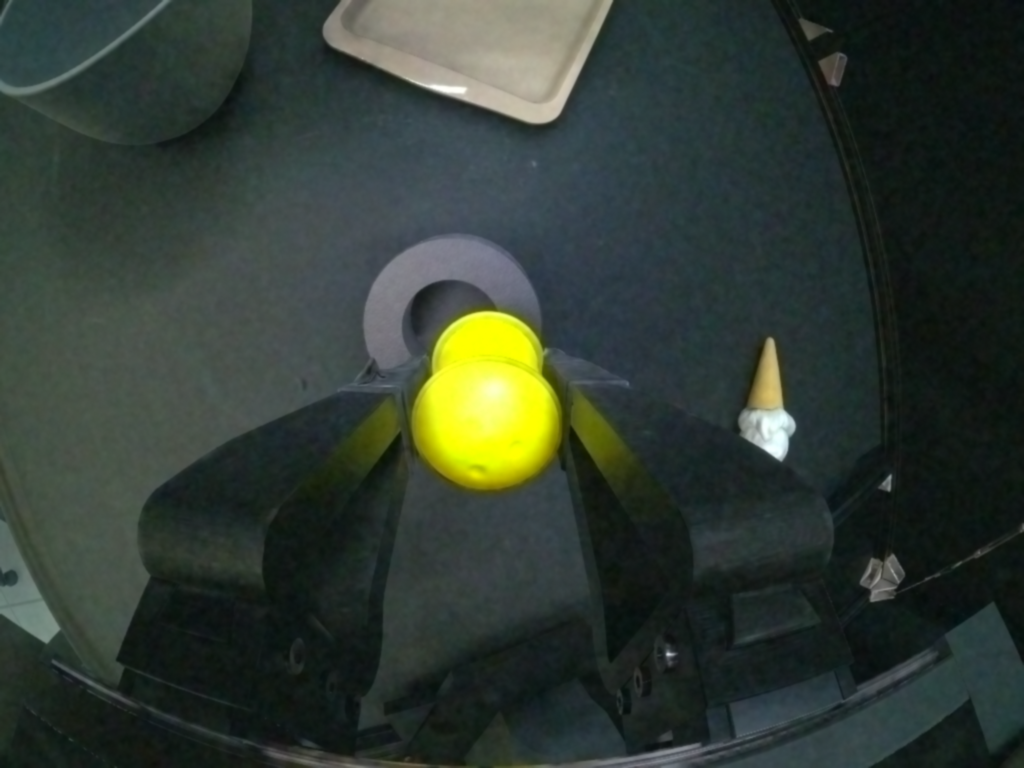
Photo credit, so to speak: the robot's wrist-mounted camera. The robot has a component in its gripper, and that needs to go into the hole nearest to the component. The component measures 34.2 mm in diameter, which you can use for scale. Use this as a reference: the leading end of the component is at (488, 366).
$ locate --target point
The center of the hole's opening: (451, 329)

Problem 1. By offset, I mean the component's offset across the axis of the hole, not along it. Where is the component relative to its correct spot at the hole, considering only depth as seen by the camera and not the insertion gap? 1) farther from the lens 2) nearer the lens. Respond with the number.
1

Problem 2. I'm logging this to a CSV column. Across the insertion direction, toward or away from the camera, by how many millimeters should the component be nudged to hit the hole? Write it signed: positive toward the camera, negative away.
1.3
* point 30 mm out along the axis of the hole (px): (442, 355)
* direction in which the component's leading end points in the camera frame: [-0.04, -0.37, 0.93]
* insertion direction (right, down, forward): [-0.05, -0.38, 0.92]
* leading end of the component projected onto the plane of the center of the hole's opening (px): (488, 338)
